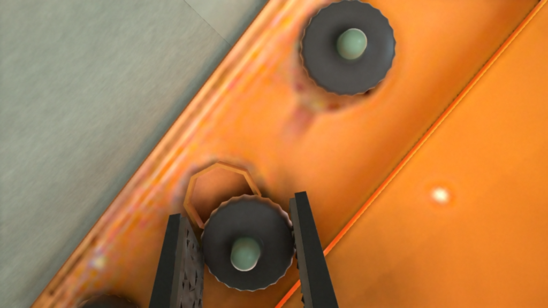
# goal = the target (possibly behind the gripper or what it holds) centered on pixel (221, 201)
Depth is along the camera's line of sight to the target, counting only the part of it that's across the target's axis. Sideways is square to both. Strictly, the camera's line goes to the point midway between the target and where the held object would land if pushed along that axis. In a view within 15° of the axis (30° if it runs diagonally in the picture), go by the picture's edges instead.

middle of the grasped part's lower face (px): [249, 239]
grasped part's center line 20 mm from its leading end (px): [244, 256]
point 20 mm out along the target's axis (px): [211, 213]
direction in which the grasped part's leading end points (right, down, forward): [0.03, -0.10, 0.99]
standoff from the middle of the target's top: 3.1 mm
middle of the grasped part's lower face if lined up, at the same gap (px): [220, 203]
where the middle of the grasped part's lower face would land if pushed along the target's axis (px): [250, 236]
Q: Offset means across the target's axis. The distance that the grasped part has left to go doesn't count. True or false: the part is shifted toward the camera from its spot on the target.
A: False
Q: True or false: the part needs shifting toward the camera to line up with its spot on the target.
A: True
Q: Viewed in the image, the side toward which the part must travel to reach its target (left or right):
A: Left
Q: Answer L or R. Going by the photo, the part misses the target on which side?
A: R
